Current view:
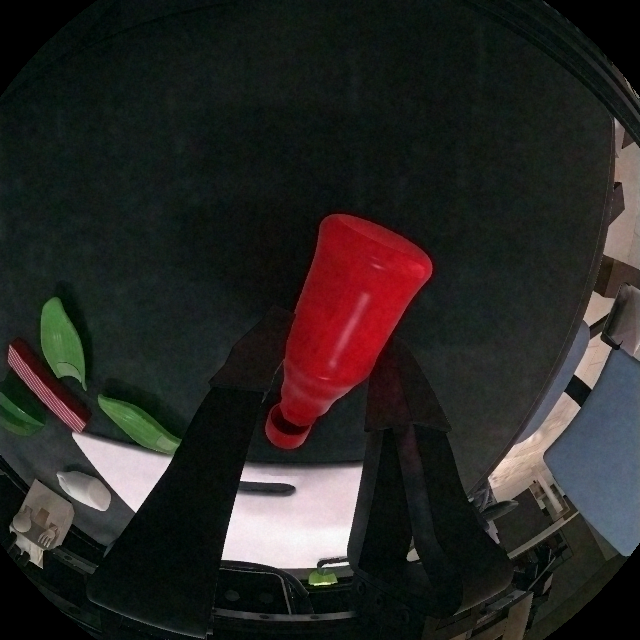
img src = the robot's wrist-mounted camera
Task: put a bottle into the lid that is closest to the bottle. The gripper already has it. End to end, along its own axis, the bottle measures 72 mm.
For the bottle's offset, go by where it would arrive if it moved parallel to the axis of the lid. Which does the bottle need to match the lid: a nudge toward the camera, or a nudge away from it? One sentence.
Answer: It needs a nudge away from the camera.
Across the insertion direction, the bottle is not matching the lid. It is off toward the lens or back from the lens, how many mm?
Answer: Toward the lens, 8 mm.
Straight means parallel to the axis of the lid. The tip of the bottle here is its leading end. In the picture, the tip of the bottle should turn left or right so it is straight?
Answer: right
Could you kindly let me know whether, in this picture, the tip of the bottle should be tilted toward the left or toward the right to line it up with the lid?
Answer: The tip should be tilted toward the right.
